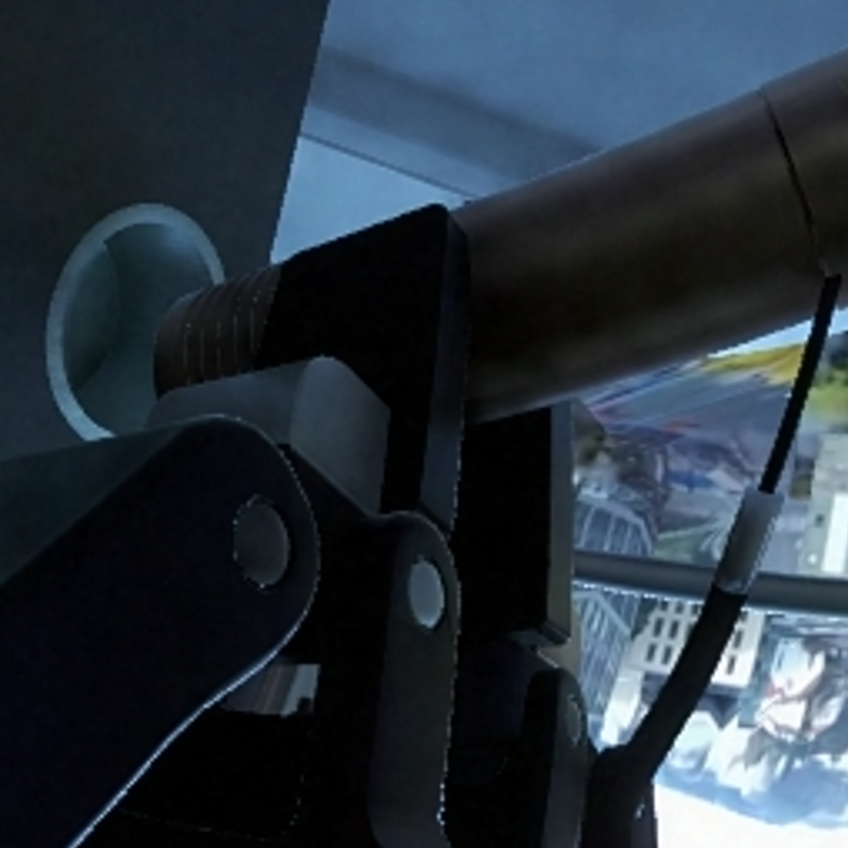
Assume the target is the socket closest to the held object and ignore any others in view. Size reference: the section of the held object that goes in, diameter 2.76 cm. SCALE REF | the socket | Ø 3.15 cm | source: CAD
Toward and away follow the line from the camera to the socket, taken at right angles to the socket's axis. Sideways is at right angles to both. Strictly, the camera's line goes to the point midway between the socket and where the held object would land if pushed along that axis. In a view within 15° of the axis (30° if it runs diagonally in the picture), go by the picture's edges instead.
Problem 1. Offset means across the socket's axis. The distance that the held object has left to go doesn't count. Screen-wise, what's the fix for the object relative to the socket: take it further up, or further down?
Take it further up on the screen.
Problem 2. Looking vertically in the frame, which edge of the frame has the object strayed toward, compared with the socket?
The bottom edge
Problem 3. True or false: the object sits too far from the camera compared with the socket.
True
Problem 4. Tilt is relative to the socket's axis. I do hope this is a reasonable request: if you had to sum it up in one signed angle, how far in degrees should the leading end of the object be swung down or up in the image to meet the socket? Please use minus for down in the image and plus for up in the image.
+21.7°
